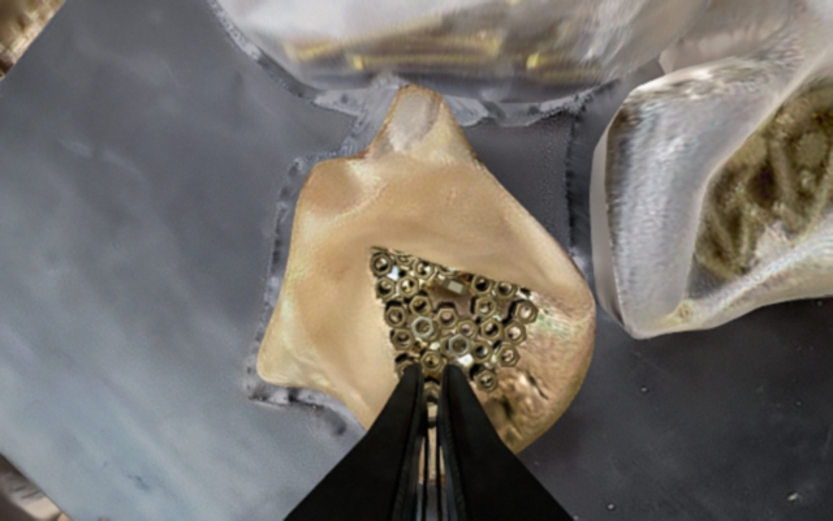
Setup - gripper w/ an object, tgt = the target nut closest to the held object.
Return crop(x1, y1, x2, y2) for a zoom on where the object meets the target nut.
crop(360, 350, 500, 490)
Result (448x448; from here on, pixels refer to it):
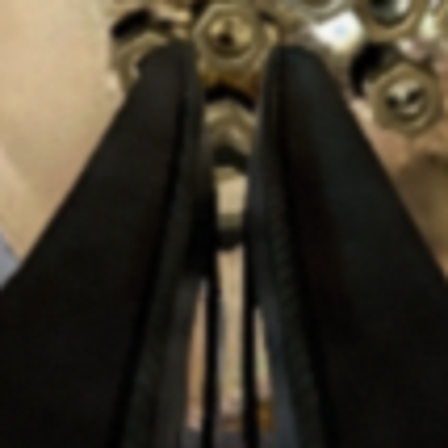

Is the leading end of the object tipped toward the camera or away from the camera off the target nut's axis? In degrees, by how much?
Hard to tell from this view: probably between 22.0° toward and 8.0° away. A closer look or another angle would help.

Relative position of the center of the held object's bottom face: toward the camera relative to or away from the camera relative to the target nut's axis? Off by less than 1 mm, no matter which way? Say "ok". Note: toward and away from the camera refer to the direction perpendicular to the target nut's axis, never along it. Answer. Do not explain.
Away

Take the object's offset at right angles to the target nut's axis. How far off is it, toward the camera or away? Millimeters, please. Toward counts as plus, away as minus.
-2.3 mm
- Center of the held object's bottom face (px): (226, 183)
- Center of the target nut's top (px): (231, 38)
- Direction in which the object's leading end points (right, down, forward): [0.04, 0.04, 1.00]
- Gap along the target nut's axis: 34.7 mm
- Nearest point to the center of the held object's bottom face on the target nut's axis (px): (227, 156)
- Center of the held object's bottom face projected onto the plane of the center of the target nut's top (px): (230, 59)
